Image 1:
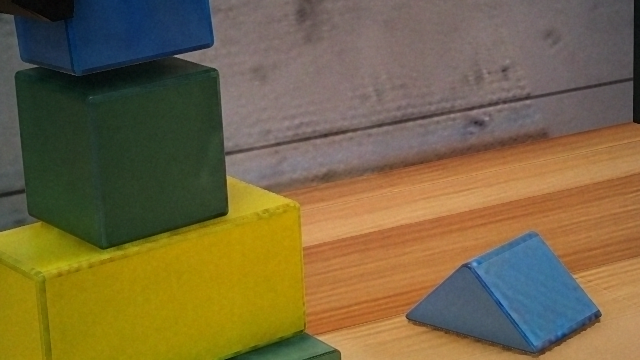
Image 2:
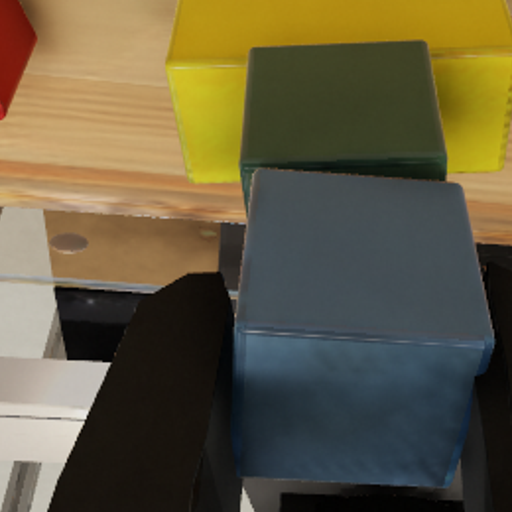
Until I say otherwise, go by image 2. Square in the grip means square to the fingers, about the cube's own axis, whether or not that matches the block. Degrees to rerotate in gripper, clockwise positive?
-7.7°
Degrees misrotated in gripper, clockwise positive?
+7.7°
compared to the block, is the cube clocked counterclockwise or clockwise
clockwise
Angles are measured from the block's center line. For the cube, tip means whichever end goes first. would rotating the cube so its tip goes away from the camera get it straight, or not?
no
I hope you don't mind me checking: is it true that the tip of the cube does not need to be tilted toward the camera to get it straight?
No
